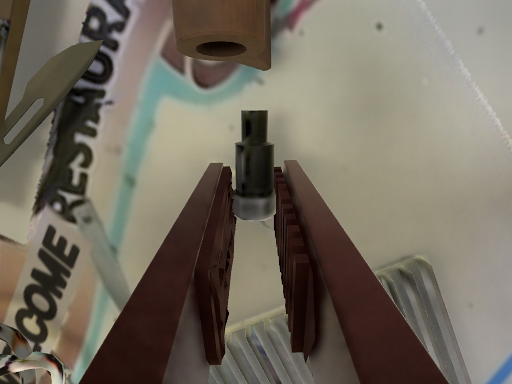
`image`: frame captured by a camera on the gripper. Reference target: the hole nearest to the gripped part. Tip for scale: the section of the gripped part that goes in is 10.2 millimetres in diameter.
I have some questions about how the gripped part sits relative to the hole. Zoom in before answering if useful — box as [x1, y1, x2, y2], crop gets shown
[100, 0, 410, 310]
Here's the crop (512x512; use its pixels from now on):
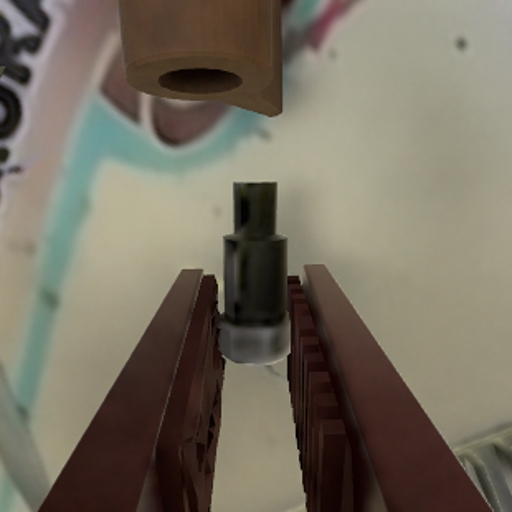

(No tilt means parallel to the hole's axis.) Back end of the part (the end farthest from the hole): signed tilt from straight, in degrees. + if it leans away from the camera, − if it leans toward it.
6°

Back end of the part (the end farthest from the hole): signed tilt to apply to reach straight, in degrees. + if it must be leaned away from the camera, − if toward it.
-6°

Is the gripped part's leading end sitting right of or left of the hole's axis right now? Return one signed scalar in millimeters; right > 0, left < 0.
7.5

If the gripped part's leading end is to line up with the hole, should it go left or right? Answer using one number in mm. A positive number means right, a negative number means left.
-7.5

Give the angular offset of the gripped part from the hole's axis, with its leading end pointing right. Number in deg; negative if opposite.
1

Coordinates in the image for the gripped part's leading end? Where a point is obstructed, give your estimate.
[255, 181]

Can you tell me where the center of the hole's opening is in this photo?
[200, 82]

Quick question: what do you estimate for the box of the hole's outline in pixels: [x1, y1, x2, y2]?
[157, 67, 242, 93]

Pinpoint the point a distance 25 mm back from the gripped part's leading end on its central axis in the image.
[255, 337]

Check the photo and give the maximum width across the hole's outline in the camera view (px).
86 px

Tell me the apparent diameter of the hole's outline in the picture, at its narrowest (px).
26 px

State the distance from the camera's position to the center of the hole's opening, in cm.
7.3 cm

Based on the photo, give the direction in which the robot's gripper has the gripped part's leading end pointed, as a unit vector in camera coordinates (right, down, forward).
[0.00, -0.95, -0.32]

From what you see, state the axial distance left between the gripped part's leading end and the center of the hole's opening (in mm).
14.4 mm

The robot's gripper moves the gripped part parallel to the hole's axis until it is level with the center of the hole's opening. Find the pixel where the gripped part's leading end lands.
[252, 76]

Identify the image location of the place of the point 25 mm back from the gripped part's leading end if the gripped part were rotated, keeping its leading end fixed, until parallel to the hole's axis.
[260, 341]
